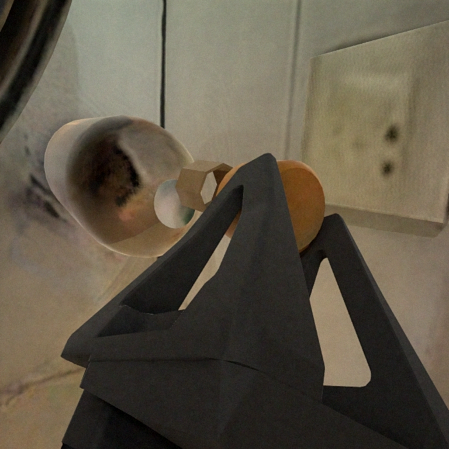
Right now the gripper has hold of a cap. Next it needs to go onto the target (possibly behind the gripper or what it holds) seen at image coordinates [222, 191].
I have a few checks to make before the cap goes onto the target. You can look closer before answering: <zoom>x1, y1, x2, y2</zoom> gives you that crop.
<zoom>100, 110, 300, 310</zoom>
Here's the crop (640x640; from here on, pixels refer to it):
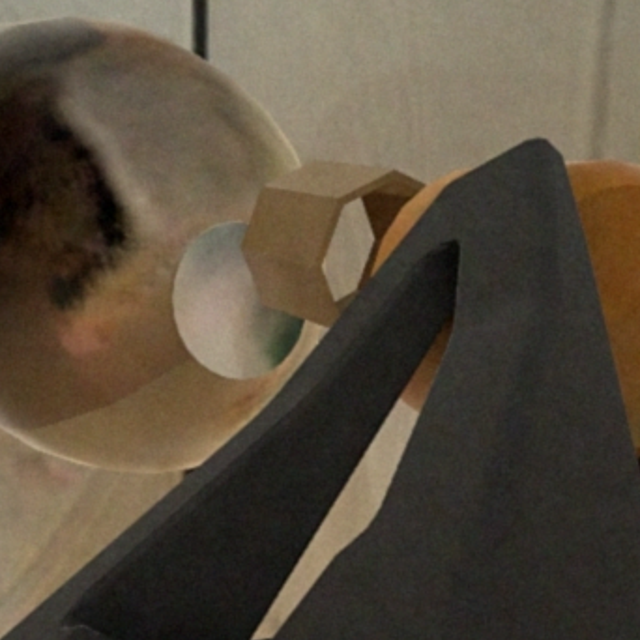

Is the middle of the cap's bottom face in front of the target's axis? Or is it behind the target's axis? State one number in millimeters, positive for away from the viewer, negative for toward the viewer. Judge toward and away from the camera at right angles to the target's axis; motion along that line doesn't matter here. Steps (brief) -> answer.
Leading end at x=482, y=300, target at x=392, y=261
Gap along the axis ≈ 34.4 mm
Pushed straight on, it lands at x=345, y=264
Its miss has a component of 45.2 px toward the viewer
Scale that way ≈ 5.41 px/mm
Offset = 45.2 / 5.41 = 8.4 mm
=> -8.4

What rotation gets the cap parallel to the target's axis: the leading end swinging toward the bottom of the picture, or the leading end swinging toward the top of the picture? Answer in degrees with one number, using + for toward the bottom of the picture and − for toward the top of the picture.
-2

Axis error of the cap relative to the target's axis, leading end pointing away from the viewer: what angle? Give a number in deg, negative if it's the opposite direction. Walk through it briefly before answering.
Leading end at x=482, y=300
20 mm back along its center line: x=581, y=320
If it were straight, that would be at x=589, y=328
The difference has a component of 9.9 px toward the viewer
At about 6.38 px/mm, that's 9.9 / 6.38 = 1.6 mm
Its tail end leans asin(1.6 / 20) = 5° that way, so its leading end points away from the viewer
=> 5
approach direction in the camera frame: [-0.55, -0.21, 0.81]
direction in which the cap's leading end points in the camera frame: [-0.49, -0.16, 0.85]
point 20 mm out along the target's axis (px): x=469, y=279
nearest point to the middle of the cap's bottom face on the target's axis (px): x=534, y=294
